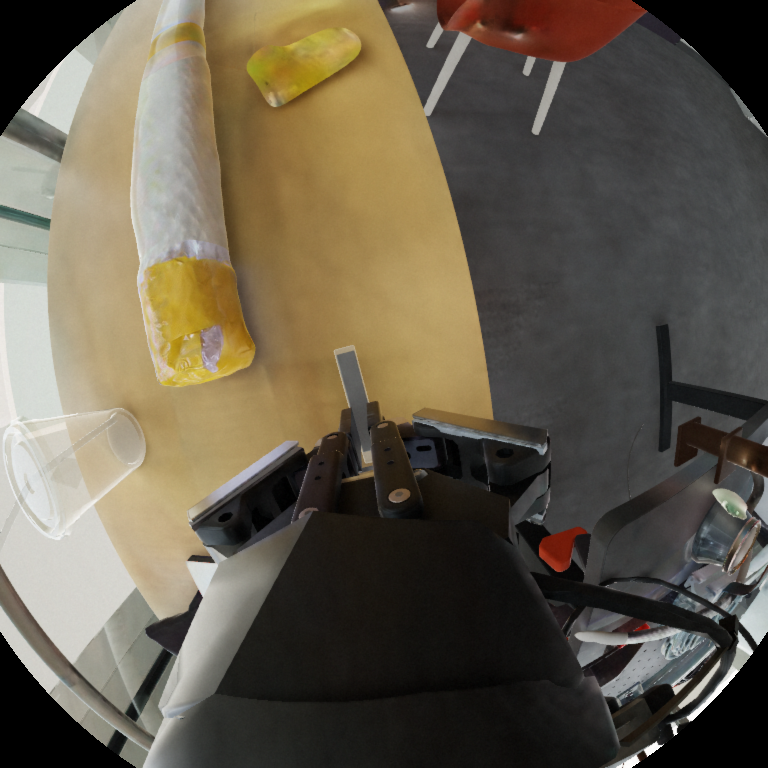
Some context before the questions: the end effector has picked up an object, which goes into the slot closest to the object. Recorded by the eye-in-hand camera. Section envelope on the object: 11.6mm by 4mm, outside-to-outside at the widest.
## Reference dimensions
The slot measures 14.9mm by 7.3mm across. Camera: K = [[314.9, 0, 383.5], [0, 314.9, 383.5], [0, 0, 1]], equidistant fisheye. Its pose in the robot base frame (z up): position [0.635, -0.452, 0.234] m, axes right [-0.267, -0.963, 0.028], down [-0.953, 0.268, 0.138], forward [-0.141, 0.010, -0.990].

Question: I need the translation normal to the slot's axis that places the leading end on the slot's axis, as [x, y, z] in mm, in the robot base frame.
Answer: [0.0, 3.7, 0.9]
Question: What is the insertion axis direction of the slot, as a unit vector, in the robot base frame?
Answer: [-1.00, 0.00, 0.00]
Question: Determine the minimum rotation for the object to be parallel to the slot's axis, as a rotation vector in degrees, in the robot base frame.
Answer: [0, 1, 1]
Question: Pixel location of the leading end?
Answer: (374, 460)
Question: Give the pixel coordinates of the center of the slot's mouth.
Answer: (370, 468)
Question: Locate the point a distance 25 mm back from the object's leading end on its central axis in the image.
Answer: (363, 422)
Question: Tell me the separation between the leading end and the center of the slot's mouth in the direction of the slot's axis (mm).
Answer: 3.6 mm
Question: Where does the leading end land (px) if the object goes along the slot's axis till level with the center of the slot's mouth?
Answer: (376, 466)
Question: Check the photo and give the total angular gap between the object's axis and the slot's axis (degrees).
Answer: 2 degrees
